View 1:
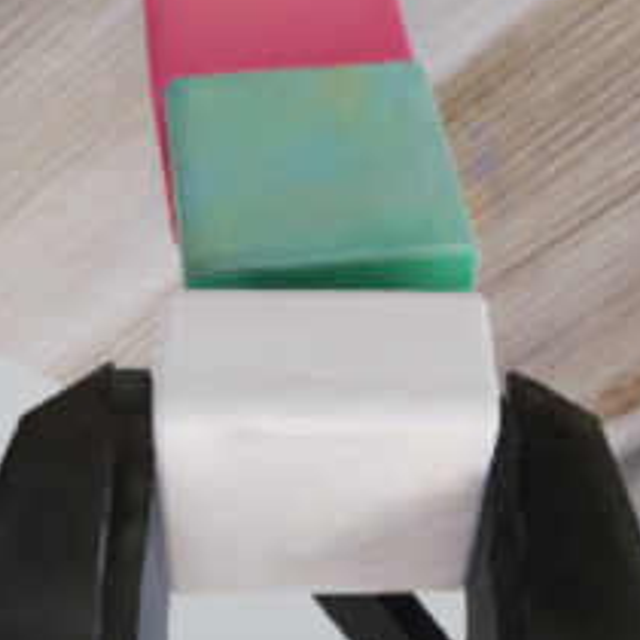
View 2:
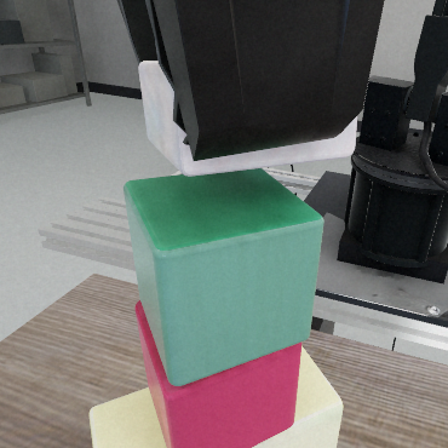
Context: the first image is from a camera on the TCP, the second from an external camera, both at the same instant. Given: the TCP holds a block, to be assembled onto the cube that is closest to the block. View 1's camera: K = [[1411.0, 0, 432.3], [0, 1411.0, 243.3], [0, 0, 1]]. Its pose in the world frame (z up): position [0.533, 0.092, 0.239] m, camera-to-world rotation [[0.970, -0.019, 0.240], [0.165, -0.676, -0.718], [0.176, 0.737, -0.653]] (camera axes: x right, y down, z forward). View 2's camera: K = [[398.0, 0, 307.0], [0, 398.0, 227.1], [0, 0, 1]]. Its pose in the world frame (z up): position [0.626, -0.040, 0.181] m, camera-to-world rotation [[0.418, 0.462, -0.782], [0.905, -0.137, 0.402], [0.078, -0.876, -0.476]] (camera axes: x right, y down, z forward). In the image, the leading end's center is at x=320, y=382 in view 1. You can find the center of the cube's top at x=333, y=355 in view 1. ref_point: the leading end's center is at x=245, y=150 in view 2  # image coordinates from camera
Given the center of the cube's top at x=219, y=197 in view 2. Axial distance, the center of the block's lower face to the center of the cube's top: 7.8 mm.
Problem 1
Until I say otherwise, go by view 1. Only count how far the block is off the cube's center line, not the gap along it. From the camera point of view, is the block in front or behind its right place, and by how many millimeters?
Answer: In front, 6.4 mm
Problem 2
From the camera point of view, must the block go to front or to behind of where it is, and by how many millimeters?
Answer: To behind, 6.4 mm
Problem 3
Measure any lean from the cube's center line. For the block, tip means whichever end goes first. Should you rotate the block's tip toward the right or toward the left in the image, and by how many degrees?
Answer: Toward the left, 6°
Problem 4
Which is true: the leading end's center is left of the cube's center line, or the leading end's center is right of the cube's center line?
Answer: Left
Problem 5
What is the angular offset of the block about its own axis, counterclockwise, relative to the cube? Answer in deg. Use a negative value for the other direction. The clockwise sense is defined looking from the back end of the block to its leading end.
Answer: -1
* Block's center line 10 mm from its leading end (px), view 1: x=321, y=469
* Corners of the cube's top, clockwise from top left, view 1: x=182, y=275, x=485, y=248, x=459, y=422, x=199, y=451
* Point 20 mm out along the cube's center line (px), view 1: x=361, y=520
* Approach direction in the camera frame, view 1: [-0.18, -0.74, 0.65]
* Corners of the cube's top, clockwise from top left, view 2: x=120, y=179, x=260, y=163, x=329, y=218, x=153, y=254
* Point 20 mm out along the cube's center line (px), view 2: x=216, y=85
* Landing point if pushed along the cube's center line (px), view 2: x=245, y=188
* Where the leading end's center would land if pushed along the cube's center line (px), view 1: x=310, y=321
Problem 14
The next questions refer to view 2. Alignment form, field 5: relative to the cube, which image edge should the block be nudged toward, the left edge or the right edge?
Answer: Left edge
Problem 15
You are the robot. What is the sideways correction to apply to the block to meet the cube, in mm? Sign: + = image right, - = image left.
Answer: -4.9 mm
